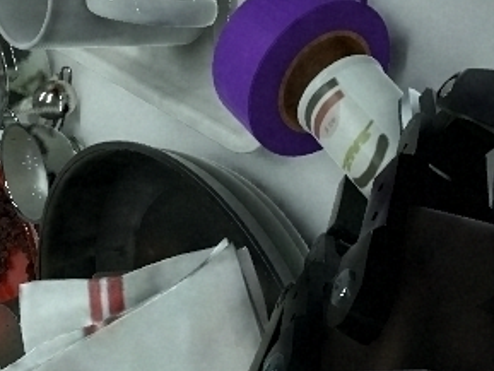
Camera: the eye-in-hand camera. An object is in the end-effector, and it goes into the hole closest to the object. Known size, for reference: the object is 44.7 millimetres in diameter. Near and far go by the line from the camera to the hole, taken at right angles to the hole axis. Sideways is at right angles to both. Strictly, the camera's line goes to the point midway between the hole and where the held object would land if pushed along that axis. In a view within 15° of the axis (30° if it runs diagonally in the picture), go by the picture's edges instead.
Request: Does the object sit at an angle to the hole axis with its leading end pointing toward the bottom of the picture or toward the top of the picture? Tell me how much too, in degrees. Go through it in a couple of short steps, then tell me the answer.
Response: Leading end at [340, 93]
30 mm back along its center line: [379, 138]
If it were straight, that would be at [385, 127]
The difference has a component of 11.9 px toward the bottom of the picture
At about 2.41 px/mm, that's 11.9 / 2.41 = 4.9 mm
Its tail end leans asin(4.9 / 30) = 9° that way, so its leading end points toward the top of the picture
Answer: up, 9°
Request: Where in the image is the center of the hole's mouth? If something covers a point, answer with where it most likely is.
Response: [328, 83]
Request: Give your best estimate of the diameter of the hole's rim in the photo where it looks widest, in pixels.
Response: 104 px
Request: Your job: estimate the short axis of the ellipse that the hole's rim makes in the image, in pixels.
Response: 69 px
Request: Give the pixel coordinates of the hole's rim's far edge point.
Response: [353, 102]
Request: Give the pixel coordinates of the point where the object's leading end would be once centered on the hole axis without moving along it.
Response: [340, 92]
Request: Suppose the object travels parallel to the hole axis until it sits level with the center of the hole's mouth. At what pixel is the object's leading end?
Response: [328, 85]
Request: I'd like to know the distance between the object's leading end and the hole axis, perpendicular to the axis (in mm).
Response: 0.9 mm
